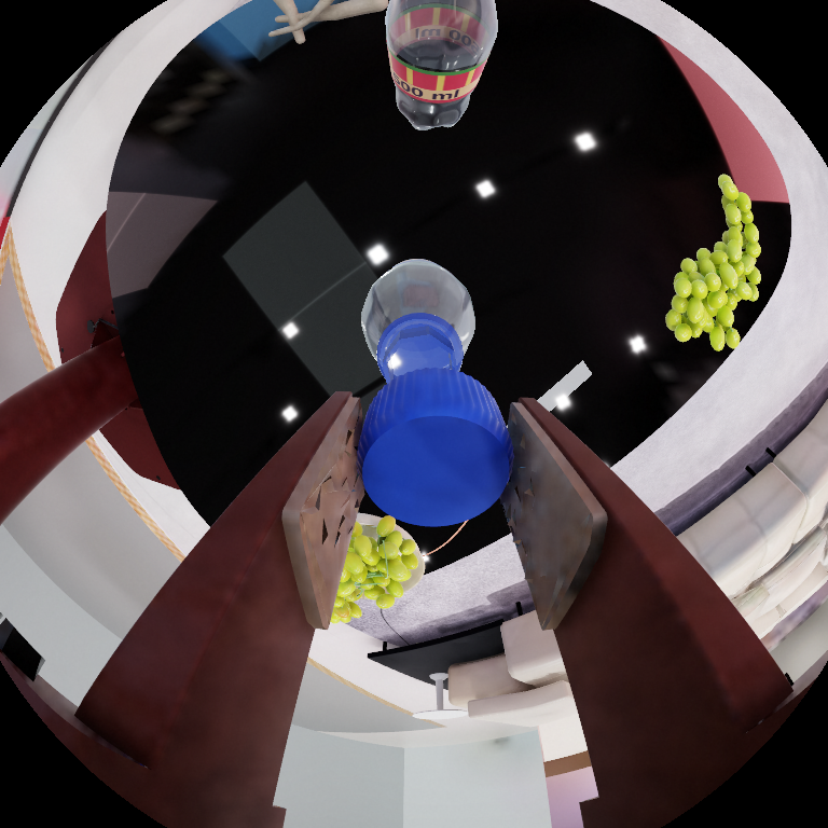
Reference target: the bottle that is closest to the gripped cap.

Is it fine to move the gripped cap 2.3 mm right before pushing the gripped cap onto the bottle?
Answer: No. That move goes the wrong way. Tilt the gripped cap's back end 2.7 deg to the near side, pivoting on its leading end. Shift the gripped cap 2.3 mm left. Then guide it straight on.
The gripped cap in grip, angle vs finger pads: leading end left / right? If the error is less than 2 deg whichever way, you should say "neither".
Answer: neither
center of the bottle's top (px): (420, 371)
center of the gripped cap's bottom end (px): (433, 430)
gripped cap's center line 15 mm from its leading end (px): (436, 475)
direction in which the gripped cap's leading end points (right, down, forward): [0.01, -0.51, 0.86]
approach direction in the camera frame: [0.00, -0.47, 0.88]
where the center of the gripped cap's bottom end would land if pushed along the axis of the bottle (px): (427, 371)
